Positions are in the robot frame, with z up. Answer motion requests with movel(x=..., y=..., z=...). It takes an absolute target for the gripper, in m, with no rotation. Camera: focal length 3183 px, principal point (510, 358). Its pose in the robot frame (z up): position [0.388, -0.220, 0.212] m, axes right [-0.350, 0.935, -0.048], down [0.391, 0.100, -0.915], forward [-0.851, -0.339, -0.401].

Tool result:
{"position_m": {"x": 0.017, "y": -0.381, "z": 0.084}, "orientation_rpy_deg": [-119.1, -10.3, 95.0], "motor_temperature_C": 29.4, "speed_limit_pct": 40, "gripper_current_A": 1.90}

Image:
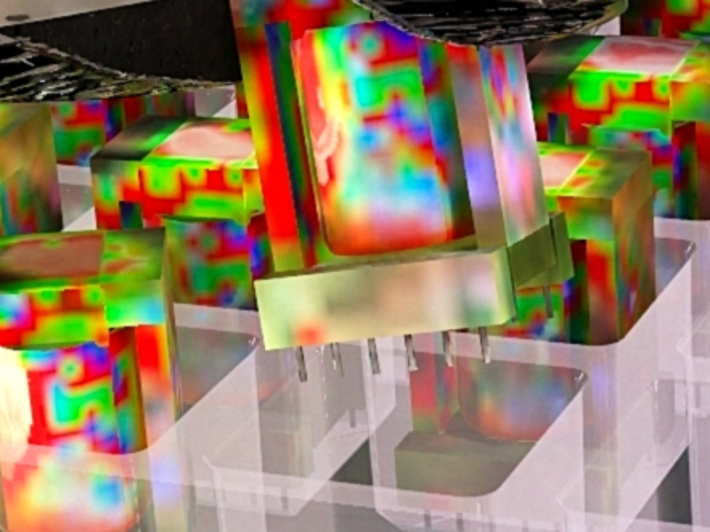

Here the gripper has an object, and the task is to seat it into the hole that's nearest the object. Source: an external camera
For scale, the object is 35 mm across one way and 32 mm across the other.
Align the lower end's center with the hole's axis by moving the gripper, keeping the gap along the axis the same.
movel(x=0.022, y=-0.384, z=0.084)
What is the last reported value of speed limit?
40%
